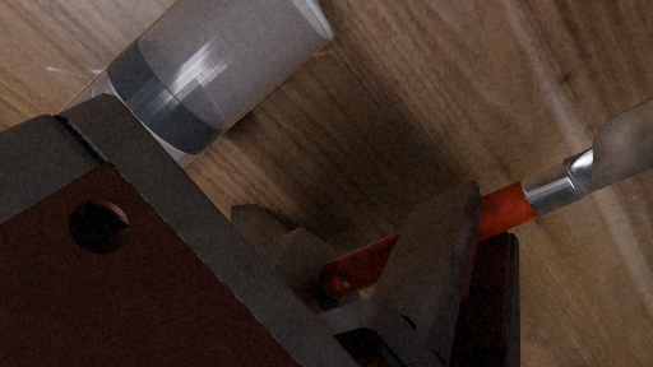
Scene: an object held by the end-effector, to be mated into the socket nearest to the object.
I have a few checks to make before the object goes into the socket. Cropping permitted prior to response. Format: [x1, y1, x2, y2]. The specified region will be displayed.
[300, 220, 430, 350]
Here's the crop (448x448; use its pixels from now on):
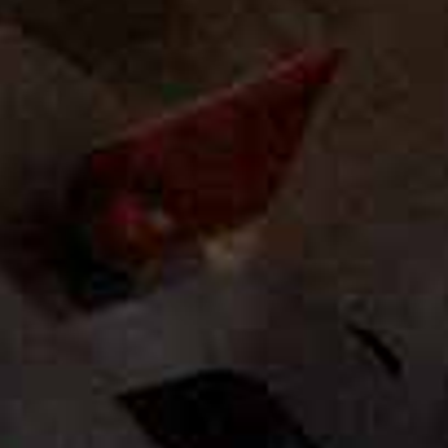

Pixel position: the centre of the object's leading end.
(88, 220)

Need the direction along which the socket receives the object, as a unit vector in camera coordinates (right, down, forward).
[-0.78, 0.43, 0.45]

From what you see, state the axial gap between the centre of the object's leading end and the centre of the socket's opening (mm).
1.5 mm

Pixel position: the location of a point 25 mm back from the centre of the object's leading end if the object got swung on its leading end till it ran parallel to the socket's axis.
(267, 145)

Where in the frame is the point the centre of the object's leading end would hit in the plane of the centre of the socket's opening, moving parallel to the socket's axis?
(78, 224)

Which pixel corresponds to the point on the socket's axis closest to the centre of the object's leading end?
(103, 254)

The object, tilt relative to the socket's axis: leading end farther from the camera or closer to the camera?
Farther

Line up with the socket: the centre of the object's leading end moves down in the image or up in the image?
Down
